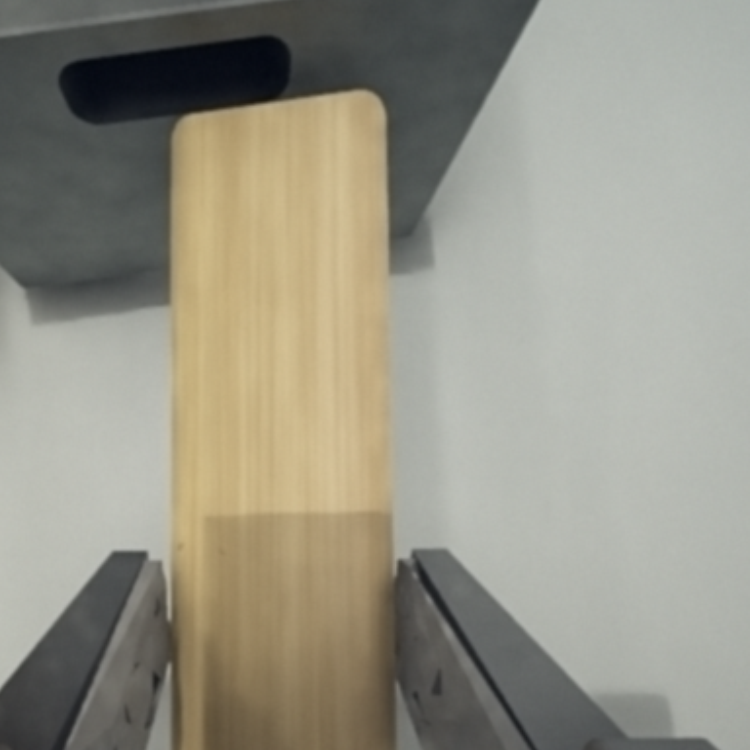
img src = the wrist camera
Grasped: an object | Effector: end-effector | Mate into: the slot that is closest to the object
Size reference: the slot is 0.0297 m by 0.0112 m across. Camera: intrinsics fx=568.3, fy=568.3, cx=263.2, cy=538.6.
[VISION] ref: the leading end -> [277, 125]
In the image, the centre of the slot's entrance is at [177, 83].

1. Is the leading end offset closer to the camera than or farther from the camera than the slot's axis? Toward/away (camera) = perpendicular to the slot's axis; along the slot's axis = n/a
farther
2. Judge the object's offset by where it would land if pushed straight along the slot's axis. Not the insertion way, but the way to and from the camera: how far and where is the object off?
3.0 mm too far from the camera
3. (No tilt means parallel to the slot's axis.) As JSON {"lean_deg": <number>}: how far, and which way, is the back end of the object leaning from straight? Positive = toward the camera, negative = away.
{"lean_deg": 5}
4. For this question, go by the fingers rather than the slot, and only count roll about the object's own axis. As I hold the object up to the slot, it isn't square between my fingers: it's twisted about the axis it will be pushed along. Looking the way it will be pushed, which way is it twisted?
Counterclockwise
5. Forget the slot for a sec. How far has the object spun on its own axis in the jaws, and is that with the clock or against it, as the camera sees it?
10 degrees against the clock
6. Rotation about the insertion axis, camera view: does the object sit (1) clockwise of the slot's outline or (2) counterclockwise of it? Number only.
2
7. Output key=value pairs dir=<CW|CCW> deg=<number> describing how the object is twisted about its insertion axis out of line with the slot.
dir=CCW deg=10
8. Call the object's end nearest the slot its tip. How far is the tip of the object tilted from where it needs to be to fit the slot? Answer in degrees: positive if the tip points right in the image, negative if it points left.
+7°
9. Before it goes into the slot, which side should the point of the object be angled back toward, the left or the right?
It should be angled back toward the left.
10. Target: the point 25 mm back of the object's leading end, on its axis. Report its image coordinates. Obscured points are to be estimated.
[278, 307]
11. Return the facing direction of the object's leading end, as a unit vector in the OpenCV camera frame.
[-0.01, -1.00, 0.05]
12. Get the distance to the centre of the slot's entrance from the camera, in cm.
9.5 cm
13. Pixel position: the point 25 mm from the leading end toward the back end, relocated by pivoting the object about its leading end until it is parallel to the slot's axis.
[302, 311]
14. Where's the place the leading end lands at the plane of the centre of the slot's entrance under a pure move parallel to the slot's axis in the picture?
[272, 85]
